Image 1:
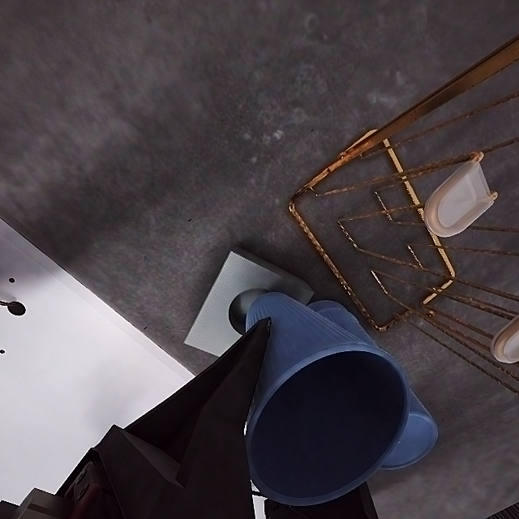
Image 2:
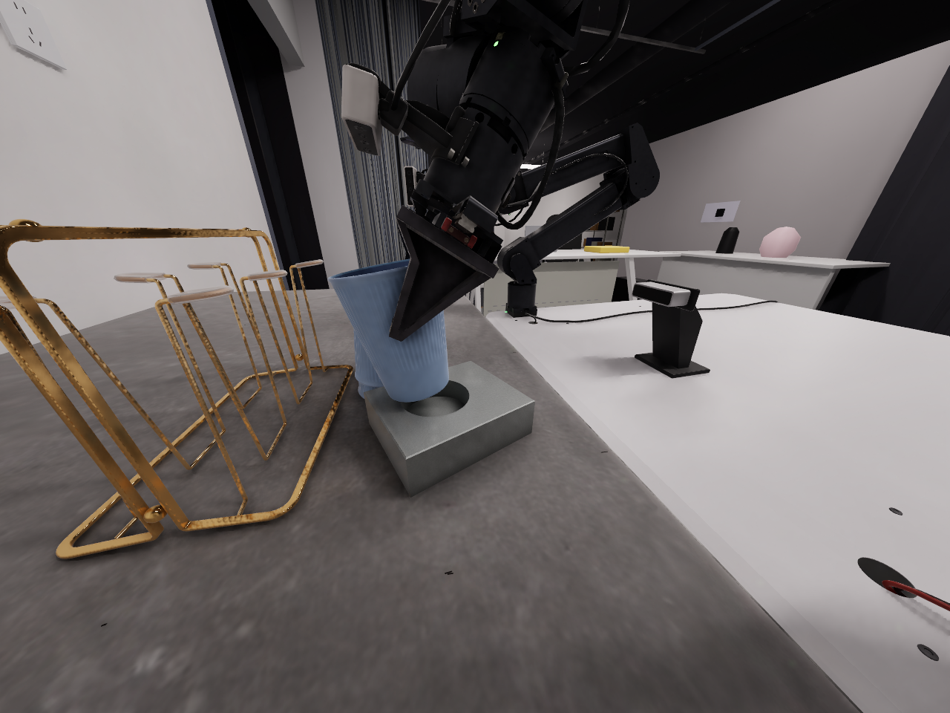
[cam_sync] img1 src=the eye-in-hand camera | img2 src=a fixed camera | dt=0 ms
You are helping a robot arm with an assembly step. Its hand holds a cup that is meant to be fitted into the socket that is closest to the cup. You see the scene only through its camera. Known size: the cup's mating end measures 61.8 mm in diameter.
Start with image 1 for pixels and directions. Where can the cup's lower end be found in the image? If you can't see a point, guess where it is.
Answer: (271, 316)
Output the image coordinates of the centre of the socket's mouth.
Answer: (256, 314)
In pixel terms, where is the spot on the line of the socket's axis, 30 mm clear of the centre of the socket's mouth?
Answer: (258, 331)
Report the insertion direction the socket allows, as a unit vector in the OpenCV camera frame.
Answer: [-0.06, -0.23, 0.97]
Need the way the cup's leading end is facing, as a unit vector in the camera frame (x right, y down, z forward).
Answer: [-0.20, -0.15, 0.97]
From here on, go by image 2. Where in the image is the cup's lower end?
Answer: (419, 385)
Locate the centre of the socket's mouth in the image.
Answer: (435, 396)
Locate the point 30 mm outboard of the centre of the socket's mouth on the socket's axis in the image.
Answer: (433, 366)
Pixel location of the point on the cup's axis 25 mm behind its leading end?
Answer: (412, 361)
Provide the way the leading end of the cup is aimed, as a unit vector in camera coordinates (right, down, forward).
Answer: [0.17, 0.90, 0.41]
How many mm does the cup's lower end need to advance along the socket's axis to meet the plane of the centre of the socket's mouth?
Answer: 8 mm
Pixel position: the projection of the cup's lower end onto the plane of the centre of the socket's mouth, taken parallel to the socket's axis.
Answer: (420, 392)
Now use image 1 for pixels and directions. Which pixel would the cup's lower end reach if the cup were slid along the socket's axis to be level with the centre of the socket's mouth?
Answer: (271, 312)
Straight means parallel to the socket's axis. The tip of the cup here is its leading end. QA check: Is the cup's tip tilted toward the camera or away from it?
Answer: The tip is tilted 4° away from the camera.
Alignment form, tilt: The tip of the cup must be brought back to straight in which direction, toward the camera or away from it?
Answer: The tip must be brought back 4° toward the camera.
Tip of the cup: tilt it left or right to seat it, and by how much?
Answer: Right by 9°
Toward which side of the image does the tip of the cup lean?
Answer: Left
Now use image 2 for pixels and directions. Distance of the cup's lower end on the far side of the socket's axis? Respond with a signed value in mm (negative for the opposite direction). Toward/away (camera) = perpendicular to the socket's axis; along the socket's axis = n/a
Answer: +9
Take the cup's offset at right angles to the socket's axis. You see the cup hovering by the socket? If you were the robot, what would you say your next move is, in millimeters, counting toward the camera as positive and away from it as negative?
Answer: +9 mm
